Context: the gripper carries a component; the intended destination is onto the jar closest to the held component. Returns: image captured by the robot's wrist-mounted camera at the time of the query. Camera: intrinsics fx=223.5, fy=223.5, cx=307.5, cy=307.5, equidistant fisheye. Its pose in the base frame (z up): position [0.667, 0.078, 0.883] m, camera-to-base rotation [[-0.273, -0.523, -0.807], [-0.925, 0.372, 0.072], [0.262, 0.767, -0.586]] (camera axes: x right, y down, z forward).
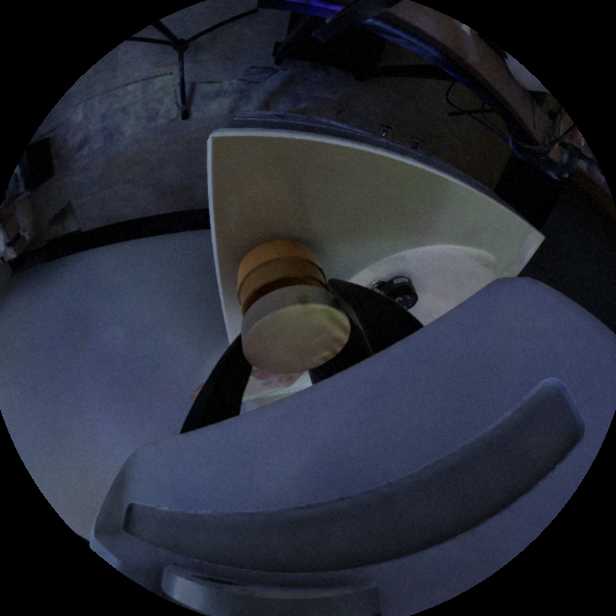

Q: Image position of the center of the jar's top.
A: (287, 308)
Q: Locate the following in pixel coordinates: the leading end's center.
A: (293, 326)
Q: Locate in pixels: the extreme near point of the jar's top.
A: (278, 276)
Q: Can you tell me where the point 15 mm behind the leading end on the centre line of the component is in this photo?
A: (298, 343)
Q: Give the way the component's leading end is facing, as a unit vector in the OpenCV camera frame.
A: [-0.25, -0.68, 0.69]
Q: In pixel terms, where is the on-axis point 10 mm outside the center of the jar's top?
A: (290, 319)
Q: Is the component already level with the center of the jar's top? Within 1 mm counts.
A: No
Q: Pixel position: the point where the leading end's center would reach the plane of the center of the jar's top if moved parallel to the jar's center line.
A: (288, 310)
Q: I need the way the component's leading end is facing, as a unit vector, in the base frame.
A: [-0.14, 0.03, -0.99]
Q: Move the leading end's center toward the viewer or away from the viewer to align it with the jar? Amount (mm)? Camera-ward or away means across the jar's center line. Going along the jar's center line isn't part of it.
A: Toward, 2.8 mm
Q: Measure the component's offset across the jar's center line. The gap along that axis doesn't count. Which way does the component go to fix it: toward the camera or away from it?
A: Toward the camera, 2.8 mm.
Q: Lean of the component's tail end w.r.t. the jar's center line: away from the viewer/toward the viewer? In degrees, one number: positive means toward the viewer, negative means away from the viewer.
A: +8
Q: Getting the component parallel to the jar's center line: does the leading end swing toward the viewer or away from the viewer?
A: Toward
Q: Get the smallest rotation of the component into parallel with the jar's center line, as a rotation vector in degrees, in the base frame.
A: [-2, -8, 0]
